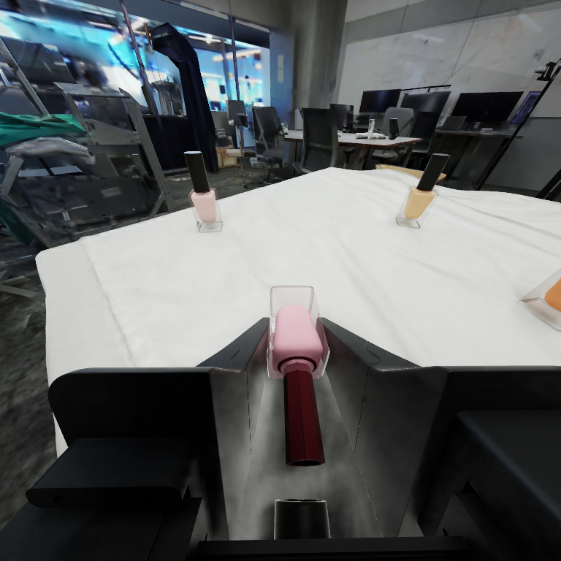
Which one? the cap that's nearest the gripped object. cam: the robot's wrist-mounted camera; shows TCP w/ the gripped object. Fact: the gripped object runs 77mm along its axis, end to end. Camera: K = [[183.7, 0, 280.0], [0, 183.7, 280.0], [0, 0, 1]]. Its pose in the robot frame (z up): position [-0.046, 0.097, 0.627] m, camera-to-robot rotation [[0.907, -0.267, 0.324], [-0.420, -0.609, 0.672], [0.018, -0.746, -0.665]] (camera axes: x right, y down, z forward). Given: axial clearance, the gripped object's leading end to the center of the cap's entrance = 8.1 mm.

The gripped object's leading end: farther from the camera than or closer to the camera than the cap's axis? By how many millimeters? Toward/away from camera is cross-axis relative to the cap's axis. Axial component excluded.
Hard to tell from this view: probably between 28.0 mm closer and 1.0 mm closer. I'd look again from closer, or from another side.
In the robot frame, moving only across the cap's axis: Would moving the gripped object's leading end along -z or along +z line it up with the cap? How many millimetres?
Can't tell exactly from this view: probably between 17.0 mm -z and 4.0 mm -z. I'd look again from closer, or from another side.
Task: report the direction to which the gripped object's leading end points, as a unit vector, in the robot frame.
[-0.41, -0.91, 0.08]
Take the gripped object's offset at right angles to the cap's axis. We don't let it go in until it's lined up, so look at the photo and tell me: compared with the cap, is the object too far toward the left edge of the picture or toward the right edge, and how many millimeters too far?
Toward the right edge, 2.3 mm
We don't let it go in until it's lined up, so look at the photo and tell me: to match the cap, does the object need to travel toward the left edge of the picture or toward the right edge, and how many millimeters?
Toward the left edge, 2.3 mm
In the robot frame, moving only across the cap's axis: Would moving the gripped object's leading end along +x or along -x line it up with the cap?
-x
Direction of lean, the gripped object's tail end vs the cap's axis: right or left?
left
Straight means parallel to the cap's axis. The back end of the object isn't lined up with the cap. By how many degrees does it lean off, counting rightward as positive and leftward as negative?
-2°
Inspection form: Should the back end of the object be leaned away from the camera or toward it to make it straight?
The back end should be leaned 4° toward the camera.
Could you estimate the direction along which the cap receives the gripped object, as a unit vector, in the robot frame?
[-0.43, -0.90, 0.00]
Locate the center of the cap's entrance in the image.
(300, 500)
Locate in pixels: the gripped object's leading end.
(305, 463)
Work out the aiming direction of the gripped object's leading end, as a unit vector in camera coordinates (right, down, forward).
[0.02, 0.60, -0.80]
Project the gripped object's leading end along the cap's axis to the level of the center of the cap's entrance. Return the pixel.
(308, 502)
